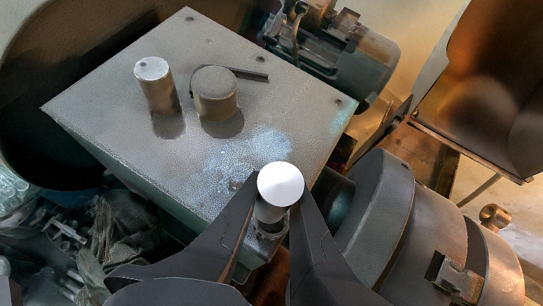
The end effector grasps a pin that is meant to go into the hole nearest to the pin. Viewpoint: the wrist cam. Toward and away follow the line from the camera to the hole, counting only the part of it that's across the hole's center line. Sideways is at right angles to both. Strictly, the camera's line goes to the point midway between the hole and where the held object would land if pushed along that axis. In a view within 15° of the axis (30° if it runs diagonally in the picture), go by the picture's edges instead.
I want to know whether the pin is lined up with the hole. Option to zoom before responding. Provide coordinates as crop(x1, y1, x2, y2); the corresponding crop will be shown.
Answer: crop(230, 150, 330, 250)
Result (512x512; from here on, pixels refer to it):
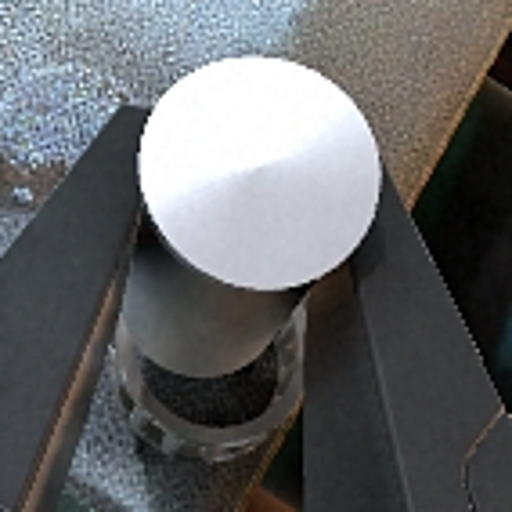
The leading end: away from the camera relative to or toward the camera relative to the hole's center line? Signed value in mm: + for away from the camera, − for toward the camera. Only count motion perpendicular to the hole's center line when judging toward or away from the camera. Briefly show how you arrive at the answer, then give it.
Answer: Leading end at (200, 293), hole at (217, 341)
Gap along the axis ≈ 6.4 mm
Pushed straight in, it lands at (194, 307)
Its miss has a component of 17.4 px away from the camera
Scale that way ≈ 7.99 px/mm
Offset = 17.4 / 7.99 = 2.2 mm
Answer: 2.2
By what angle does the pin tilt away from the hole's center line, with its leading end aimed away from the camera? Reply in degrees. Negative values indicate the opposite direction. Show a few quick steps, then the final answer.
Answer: Leading end at (200, 293)
30 mm back along its center line: (236, 219)
If it were straight, that would be at (241, 215)
The difference has a component of 5.6 px toward the camera
At about 9.55 px/mm, that's 5.6 / 9.55 = 0.6 mm
Its tail end leans asin(0.6 / 30) = 1° that way, so its leading end points away from the camera
Answer: 1
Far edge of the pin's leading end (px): (240, 225)
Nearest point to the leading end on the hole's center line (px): (224, 329)
